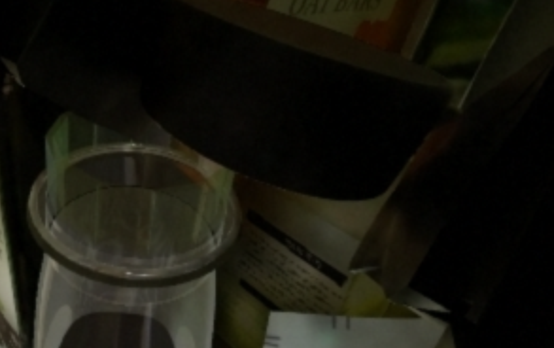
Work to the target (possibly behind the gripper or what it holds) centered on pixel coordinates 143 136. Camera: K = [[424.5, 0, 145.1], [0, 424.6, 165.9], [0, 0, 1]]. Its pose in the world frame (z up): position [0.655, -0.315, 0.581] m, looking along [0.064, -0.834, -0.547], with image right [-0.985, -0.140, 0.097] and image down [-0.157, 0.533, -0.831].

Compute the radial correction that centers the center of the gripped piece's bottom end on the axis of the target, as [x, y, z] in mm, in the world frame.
[18.0, -5.1, 0.0]
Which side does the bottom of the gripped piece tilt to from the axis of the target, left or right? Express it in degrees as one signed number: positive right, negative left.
-8
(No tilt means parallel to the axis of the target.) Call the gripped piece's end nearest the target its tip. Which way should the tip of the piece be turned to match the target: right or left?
Right
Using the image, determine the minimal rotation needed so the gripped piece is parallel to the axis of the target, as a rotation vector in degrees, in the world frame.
[-6, 9, 0]
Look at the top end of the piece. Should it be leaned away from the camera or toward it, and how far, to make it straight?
Toward the camera, 7 degrees
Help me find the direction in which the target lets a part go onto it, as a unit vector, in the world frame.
[0.00, 0.00, -1.00]
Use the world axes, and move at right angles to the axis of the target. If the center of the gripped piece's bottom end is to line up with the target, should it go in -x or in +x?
+x
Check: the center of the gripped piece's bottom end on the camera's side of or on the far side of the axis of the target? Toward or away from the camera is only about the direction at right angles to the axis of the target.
Camera's side
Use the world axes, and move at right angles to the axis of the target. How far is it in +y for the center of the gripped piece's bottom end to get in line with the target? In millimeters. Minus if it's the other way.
-5.1
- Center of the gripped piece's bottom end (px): (259, 129)
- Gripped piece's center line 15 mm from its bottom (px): (301, 31)
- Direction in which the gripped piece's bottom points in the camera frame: [-0.26, 0.85, 0.45]
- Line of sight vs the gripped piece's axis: 73 degrees
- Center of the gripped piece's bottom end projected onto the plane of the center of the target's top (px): (248, 168)
